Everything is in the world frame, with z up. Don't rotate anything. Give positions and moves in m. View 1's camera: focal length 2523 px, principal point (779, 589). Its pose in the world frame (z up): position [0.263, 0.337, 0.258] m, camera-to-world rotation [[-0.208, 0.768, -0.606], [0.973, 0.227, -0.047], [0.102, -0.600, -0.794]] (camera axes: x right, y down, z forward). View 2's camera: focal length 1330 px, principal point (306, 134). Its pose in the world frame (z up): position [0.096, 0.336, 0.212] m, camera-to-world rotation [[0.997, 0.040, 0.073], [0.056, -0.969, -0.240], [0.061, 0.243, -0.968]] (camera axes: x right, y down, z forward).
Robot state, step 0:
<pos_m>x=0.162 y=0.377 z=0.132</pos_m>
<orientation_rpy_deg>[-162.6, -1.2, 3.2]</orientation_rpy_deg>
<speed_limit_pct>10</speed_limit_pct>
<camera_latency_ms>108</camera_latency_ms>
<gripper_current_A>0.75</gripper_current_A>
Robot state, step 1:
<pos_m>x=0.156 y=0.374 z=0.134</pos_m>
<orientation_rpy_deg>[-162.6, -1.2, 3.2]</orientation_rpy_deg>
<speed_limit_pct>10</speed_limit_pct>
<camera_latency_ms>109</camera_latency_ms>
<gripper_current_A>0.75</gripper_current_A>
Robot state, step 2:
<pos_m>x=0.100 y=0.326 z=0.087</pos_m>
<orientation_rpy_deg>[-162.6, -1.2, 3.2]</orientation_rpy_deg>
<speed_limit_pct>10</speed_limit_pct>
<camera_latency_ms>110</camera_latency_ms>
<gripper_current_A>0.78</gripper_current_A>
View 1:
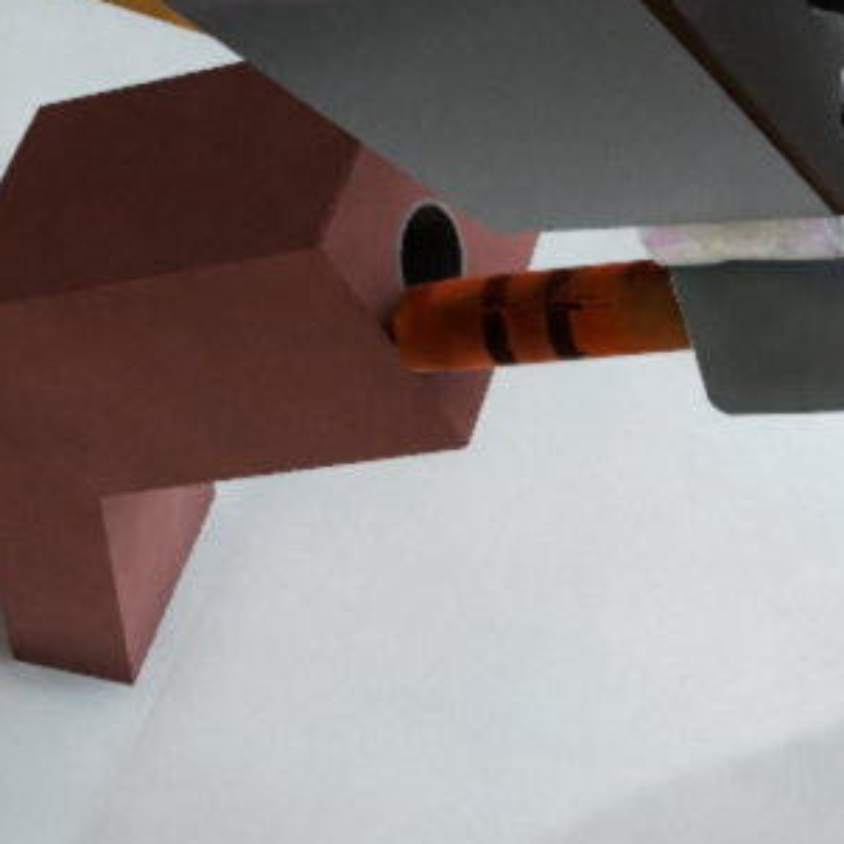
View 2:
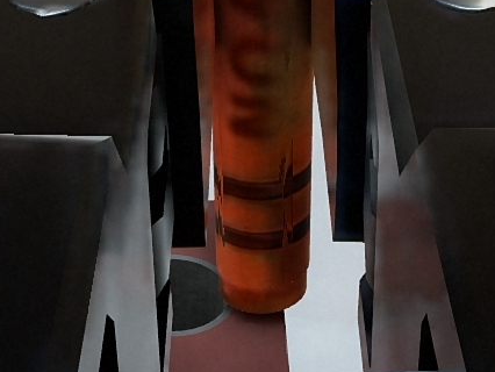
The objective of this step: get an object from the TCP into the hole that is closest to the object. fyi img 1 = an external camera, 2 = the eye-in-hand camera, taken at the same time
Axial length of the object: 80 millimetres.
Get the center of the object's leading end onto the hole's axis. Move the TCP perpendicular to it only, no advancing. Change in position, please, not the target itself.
x=-0.010 y=0.000 z=0.000
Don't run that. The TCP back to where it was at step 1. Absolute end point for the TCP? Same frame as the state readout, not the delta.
x=0.156 y=0.374 z=0.134
